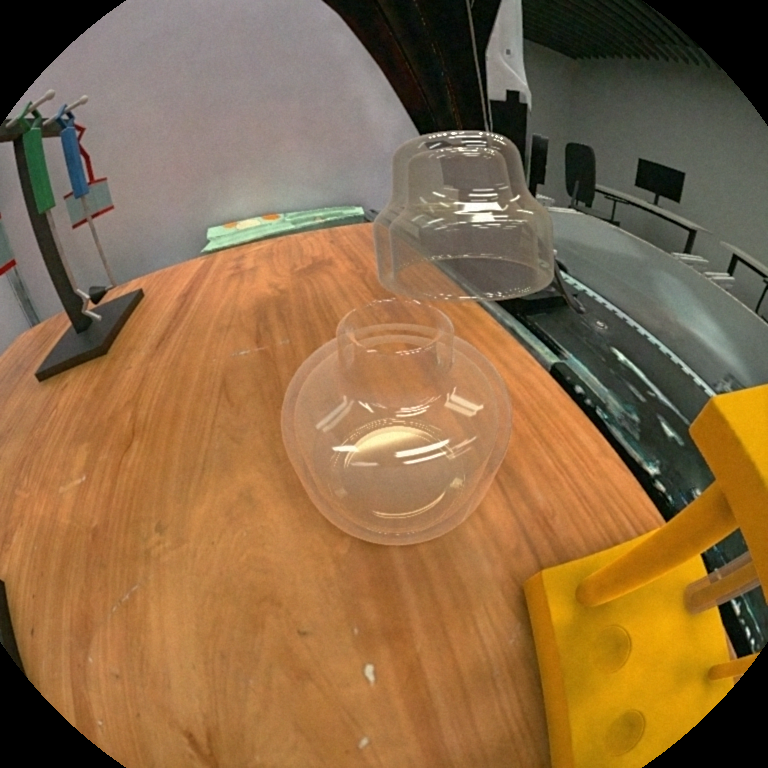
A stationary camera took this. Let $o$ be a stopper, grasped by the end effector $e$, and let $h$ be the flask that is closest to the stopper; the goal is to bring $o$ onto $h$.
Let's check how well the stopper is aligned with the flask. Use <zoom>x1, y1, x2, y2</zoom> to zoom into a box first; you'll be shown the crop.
<zoom>210, 0, 670, 460</zoom>
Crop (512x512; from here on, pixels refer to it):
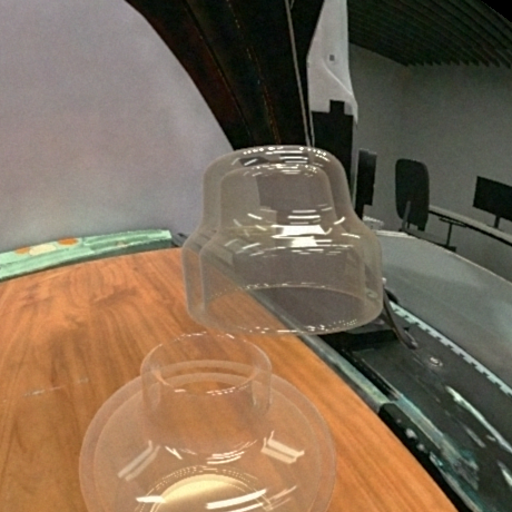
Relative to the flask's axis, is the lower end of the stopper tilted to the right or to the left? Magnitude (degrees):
7.3° right
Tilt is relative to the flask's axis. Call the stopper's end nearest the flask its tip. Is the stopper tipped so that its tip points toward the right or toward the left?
Its tip points toward the right.
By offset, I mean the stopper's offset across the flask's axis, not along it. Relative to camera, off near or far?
Near
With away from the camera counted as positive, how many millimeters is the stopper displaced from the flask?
-2.7 mm
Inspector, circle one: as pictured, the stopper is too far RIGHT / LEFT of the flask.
Right
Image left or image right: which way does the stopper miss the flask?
Image right
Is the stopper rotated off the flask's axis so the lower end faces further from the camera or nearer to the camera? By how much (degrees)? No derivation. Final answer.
7.7° nearer
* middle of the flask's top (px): x=205, y=358
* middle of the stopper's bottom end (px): x=284, y=305
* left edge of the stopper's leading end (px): x=189, y=312
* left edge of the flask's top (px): x=143, y=356
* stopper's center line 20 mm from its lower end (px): x=276, y=205
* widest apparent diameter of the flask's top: 126 px
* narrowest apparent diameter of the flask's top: 66 px
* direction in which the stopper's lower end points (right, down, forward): [0.14, 0.82, 0.55]
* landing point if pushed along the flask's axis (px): x=278, y=368
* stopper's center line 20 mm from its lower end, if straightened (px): x=292, y=206
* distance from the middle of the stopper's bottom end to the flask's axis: 16.8 mm
